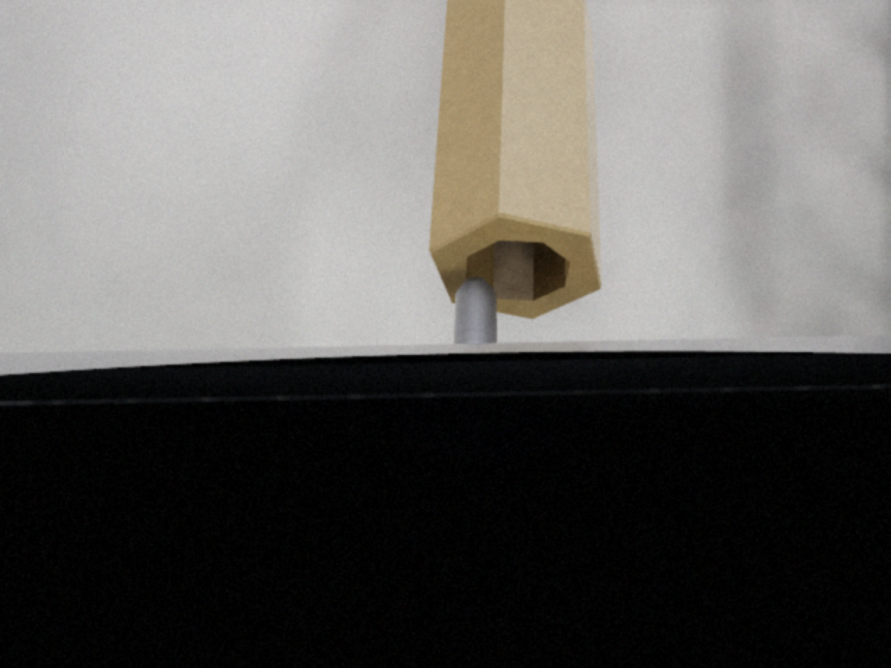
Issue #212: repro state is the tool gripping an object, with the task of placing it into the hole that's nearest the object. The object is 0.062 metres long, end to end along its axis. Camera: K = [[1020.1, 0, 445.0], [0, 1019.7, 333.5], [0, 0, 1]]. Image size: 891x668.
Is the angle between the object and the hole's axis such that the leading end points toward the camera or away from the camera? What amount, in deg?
20° away
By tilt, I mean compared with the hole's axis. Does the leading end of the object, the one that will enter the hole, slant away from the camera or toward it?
away
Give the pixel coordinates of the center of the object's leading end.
[476, 285]
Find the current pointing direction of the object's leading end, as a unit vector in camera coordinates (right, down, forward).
[0.04, -0.63, 0.78]
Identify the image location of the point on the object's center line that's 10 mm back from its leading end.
[475, 327]
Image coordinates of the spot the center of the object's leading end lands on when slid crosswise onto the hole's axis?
[516, 286]
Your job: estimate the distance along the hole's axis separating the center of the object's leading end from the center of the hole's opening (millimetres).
2.7
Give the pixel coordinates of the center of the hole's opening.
[516, 271]
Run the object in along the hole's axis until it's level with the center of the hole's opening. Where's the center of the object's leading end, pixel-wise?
[476, 270]
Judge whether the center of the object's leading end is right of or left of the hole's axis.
Left
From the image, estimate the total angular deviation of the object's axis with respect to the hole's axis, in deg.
20
